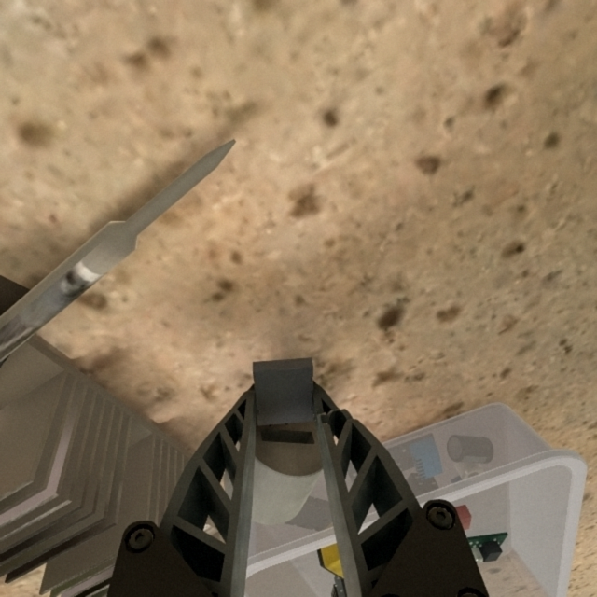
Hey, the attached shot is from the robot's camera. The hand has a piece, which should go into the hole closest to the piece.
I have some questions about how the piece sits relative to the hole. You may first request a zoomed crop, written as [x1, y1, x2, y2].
[210, 340, 340, 470]
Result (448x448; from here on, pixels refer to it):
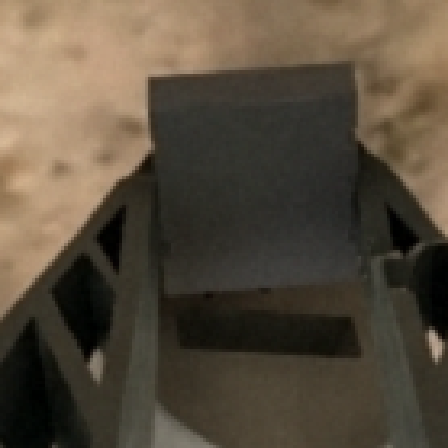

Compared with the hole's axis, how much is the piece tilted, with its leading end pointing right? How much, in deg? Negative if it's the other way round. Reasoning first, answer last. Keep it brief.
Leading end at (261, 291)
20 mm back along its center line: (254, 150)
If it were straight, that would be at (324, 154)
The difference has a component of 64.9 px left
At about 10.31 px/mm, that's 64.9 / 10.31 = 6.3 mm
Its back end leans asin(6.3 / 20) = 18° that way, so its leading end points right
Final answer: 18

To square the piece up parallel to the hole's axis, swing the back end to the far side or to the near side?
Far side

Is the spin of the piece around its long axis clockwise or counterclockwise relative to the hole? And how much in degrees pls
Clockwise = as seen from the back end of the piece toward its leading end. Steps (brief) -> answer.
Across its leading end, its midline runs from (198, 296) to (323, 285)
Matched to the hole, that would run from (199, 301) to (322, 280)
So it's rolled about 6° clockwise
Final answer: 6 deg clockwise

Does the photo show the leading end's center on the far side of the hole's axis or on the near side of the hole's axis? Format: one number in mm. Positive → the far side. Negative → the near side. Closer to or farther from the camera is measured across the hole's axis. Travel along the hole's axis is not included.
1.6

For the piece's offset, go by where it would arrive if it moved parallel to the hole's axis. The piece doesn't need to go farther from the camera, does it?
No, it doesn't.

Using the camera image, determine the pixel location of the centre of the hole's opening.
(269, 332)

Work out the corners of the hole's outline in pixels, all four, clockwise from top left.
(173, 304), (352, 316), (363, 359), (180, 348)

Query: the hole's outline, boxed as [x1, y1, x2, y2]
[173, 304, 363, 359]

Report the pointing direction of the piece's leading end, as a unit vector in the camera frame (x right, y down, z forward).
[0.02, 0.84, 0.54]

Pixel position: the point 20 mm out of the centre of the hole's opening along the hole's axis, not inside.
(333, 197)

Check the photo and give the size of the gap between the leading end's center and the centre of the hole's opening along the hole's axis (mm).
3.2

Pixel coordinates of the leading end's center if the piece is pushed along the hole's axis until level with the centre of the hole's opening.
(251, 311)

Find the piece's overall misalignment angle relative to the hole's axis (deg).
20
